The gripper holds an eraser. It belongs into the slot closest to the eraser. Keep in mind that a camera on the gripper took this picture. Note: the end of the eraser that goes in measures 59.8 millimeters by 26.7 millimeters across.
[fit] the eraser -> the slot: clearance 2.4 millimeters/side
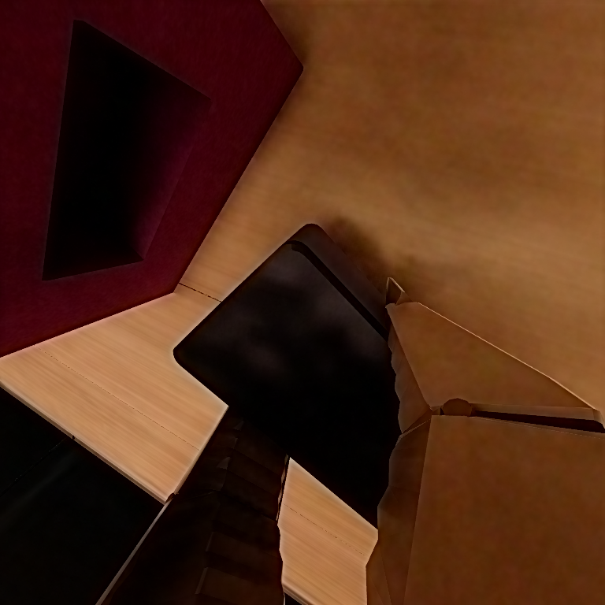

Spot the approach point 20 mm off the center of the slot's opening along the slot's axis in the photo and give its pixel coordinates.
(174,245)
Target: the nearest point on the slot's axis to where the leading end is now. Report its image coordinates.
(221,295)
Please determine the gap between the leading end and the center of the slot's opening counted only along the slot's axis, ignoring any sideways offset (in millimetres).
39.4 mm
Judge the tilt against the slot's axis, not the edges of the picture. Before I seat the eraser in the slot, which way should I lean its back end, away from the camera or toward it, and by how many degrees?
Toward the camera, by 12 degrees.
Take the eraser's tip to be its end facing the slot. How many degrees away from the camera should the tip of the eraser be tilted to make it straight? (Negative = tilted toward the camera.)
12°
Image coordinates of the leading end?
(236,287)
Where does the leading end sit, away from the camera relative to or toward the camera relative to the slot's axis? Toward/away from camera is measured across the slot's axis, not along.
Away
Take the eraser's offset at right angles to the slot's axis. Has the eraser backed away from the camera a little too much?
Yes
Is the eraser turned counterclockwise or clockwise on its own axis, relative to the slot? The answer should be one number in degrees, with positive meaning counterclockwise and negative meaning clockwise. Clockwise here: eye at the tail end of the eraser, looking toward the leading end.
-1
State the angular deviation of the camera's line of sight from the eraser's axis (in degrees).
89°
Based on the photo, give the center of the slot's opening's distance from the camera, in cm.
8.8 cm
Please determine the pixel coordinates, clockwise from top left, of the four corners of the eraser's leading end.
(167,354), (284,239), (309,217), (213,311)
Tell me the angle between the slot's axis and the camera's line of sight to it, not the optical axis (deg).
51°
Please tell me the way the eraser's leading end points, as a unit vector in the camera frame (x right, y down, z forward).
[-0.68, -0.70, -0.23]
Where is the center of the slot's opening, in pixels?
(124,193)
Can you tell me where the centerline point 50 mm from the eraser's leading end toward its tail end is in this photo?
(339,387)
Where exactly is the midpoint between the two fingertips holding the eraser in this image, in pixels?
(329,362)
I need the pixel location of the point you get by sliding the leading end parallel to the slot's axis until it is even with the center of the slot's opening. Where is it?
(147,194)
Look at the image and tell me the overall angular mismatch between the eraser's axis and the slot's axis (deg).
12°
